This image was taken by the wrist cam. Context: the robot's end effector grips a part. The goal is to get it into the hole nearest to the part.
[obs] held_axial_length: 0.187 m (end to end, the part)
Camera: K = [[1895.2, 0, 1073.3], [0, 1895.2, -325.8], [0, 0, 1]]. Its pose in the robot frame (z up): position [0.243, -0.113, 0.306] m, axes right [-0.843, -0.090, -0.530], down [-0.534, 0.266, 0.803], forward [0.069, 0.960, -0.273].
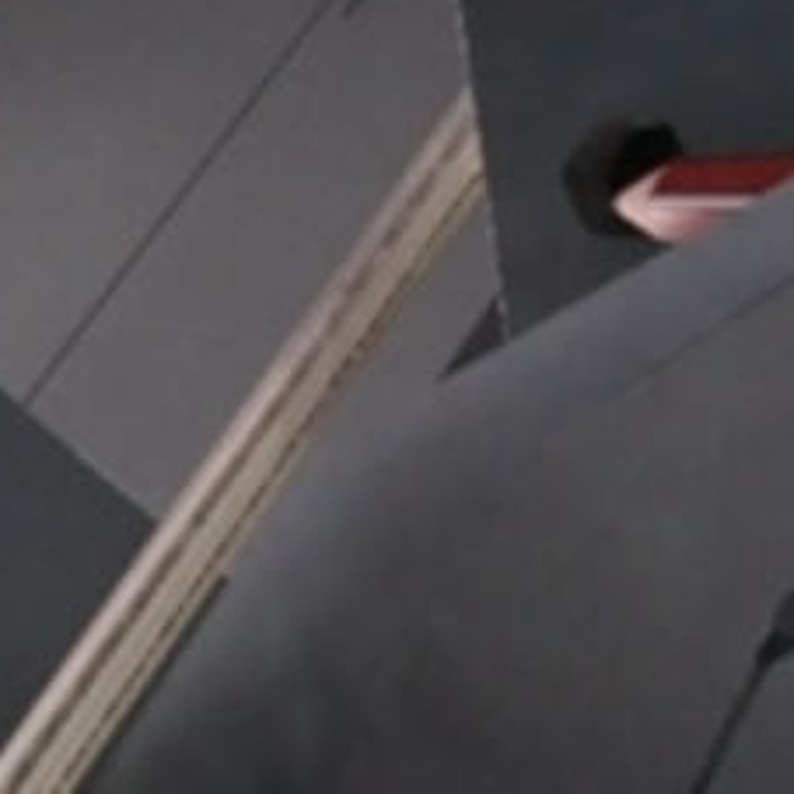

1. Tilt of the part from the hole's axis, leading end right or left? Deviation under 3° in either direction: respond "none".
Left
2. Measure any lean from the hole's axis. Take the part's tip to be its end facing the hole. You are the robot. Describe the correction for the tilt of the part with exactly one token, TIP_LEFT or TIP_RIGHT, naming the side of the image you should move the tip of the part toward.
TIP_RIGHT
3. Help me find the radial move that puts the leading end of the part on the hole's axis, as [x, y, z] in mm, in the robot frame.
[1.4, 0.0, -1.8]
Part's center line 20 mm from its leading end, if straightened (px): x=575, y=203
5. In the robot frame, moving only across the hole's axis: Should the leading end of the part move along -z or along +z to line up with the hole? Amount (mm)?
-z, 1.8 mm
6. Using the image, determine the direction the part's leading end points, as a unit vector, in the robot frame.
[0.36, 0.90, 0.23]
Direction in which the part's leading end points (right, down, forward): [-0.51, 0.23, 0.83]
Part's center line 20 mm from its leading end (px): x=697, y=202
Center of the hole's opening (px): x=627, y=175
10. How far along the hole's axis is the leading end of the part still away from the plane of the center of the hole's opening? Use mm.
Unclear when looking along the axis: probably 0 to 16 mm. A look from the side would help.
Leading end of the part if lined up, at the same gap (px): x=613, y=174
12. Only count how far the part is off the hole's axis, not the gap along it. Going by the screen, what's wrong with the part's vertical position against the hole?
It's low
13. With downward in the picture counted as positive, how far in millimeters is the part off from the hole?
+2.3 mm
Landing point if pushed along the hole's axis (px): x=628, y=202
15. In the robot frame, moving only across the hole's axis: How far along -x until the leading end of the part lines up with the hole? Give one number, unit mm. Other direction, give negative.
-1.4
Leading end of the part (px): x=614, y=202
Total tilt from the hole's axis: 25.6°
